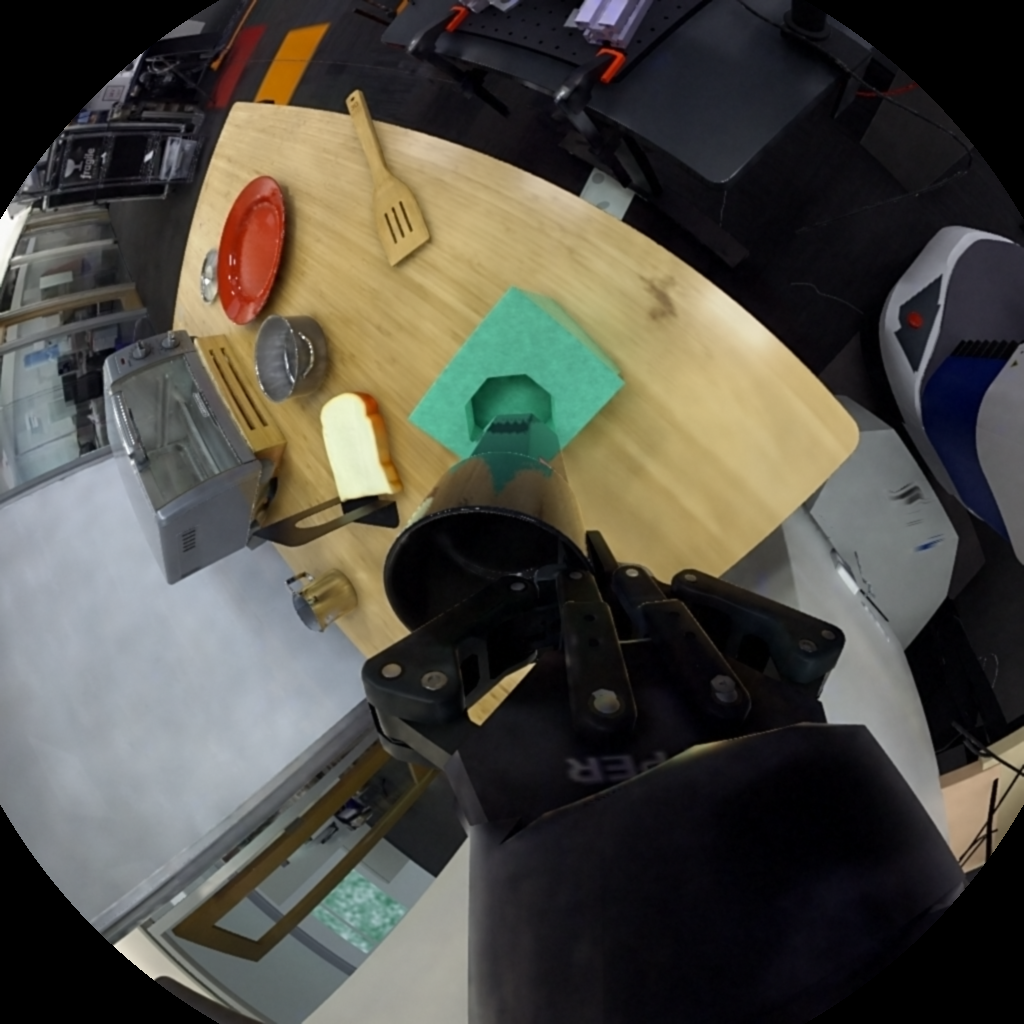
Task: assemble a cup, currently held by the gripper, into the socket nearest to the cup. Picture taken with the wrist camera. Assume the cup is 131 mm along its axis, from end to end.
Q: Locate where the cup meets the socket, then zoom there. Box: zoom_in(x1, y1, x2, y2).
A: zoom_in(290, 330, 610, 650)
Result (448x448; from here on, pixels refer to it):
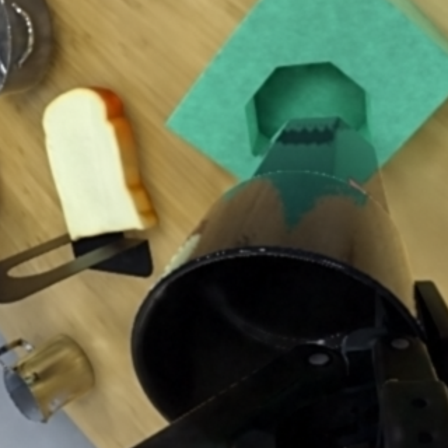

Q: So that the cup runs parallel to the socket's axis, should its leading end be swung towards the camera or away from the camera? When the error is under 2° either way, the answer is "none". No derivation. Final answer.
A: none

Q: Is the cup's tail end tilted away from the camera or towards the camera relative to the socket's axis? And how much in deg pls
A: away, 1°

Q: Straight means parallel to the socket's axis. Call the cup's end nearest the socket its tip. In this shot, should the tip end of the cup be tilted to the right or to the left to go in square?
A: It should be tilted to the left.

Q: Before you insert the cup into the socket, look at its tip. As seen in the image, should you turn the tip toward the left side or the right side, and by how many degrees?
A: The left side, 5 degrees

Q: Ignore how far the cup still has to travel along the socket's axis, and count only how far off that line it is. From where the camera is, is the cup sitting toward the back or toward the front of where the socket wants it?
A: back

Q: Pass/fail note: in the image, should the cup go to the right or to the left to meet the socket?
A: To the left

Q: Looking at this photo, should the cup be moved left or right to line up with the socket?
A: It should be moved left.

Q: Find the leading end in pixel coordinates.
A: [318, 171]

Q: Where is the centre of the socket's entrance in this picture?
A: [309, 124]

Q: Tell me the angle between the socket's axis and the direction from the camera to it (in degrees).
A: 18°

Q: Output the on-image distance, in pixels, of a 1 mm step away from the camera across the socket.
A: 2.0

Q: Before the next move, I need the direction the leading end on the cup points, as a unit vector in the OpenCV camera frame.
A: [0.09, -0.52, 0.85]

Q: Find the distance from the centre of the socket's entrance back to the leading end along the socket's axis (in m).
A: 0.0274 m

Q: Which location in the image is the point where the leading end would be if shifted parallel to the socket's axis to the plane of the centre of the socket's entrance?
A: [318, 150]

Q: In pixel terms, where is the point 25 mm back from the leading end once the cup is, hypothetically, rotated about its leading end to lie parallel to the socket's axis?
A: [319, 194]
